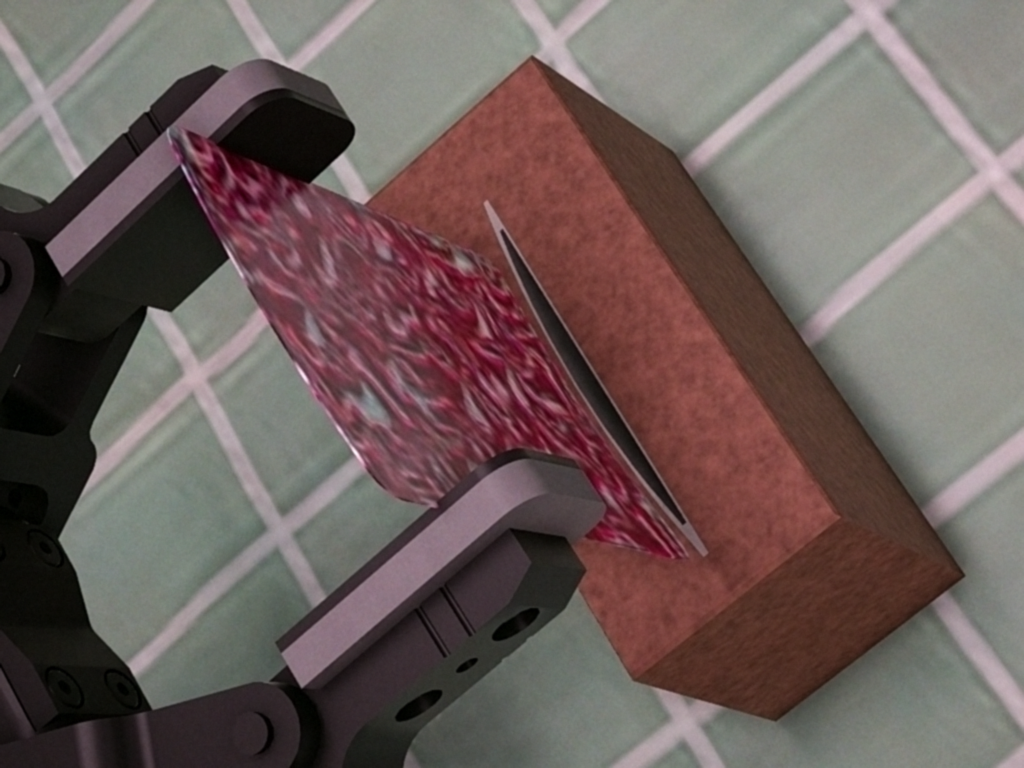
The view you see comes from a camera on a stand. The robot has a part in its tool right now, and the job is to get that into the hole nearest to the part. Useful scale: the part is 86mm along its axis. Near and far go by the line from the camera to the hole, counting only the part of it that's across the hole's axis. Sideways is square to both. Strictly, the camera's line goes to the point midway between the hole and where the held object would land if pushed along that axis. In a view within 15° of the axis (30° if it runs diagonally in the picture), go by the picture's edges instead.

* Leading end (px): (587,409)
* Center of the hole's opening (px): (583,376)
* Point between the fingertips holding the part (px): (410,294)
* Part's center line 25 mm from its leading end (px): (508,383)
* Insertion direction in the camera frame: [0.50, 0.23, 0.83]
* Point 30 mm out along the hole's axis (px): (479,325)
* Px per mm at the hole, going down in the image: 6.8
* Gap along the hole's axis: 6 mm
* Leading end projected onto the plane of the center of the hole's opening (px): (608,419)
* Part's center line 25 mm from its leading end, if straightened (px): (499,368)
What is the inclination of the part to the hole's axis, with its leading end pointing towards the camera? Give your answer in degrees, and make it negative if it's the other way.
-5
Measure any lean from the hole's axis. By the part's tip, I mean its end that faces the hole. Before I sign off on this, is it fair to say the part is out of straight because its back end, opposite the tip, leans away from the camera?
No
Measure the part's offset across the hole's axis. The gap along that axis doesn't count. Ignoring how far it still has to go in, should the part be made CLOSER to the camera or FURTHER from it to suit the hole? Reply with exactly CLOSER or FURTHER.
FURTHER
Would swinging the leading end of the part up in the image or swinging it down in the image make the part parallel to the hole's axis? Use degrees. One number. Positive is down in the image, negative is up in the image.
+3
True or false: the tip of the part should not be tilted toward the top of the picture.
True
